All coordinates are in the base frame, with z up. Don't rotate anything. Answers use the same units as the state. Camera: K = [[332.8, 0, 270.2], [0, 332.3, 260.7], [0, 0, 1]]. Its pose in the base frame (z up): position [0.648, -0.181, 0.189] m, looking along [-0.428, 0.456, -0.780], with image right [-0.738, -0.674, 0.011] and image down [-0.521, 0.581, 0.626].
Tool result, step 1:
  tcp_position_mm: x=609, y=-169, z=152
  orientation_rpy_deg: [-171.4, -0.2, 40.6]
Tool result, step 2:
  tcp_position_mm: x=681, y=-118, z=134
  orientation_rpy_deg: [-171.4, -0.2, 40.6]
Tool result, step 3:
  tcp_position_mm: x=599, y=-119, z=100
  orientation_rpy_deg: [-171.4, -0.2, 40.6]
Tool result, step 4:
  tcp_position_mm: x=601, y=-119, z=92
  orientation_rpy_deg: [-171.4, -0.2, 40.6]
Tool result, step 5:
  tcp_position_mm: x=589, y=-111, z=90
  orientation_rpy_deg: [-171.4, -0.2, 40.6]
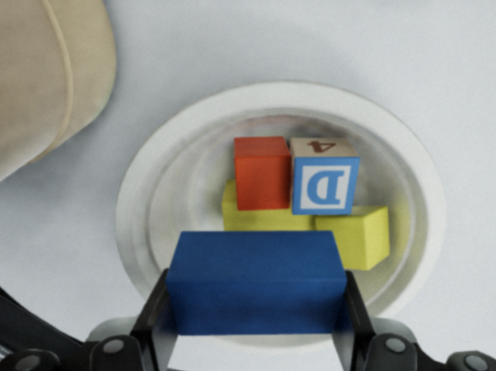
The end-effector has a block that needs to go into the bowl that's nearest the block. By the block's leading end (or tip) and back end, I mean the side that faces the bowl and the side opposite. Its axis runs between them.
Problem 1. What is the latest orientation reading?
[-171.4, -0.2, 40.6]

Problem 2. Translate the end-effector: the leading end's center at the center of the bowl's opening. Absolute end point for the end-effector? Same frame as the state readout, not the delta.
x=570, y=-106, z=70
